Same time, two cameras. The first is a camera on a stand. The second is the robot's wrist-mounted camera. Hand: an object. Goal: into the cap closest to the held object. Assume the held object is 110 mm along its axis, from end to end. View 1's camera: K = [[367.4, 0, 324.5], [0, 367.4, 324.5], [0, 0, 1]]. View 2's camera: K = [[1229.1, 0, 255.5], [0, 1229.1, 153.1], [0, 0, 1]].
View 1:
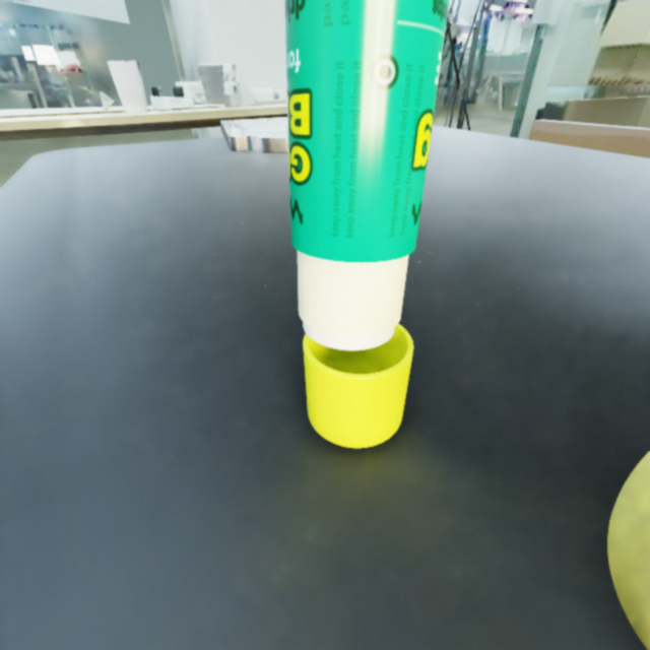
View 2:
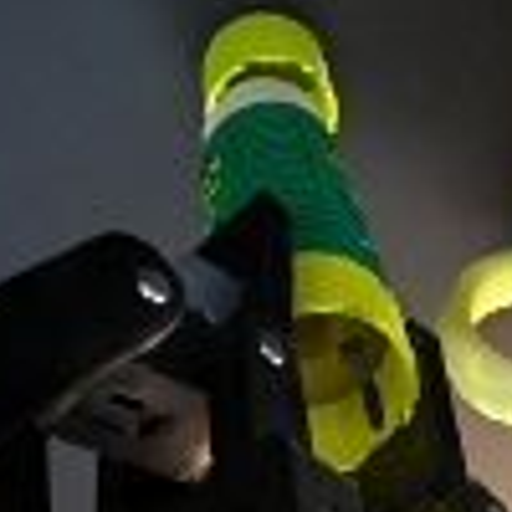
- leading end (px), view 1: (348, 327)
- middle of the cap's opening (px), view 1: (357, 340)
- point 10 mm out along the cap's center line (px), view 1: (359, 310)
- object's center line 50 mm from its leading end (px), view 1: (359, 116)
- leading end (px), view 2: (261, 127)
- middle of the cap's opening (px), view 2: (271, 116)
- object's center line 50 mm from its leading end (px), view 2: (281, 219)
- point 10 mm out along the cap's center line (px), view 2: (275, 136)
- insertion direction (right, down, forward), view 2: [-0.07, -0.47, 0.88]
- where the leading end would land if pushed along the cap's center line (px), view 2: (260, 119)
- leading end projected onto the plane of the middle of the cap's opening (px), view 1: (348, 340)
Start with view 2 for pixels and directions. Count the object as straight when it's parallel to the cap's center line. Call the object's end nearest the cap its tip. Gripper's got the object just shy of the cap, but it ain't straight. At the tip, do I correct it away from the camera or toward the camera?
Toward
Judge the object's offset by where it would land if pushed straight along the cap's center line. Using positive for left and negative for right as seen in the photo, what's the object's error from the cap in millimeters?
+3 mm
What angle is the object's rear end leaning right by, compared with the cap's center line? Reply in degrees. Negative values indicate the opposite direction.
+1
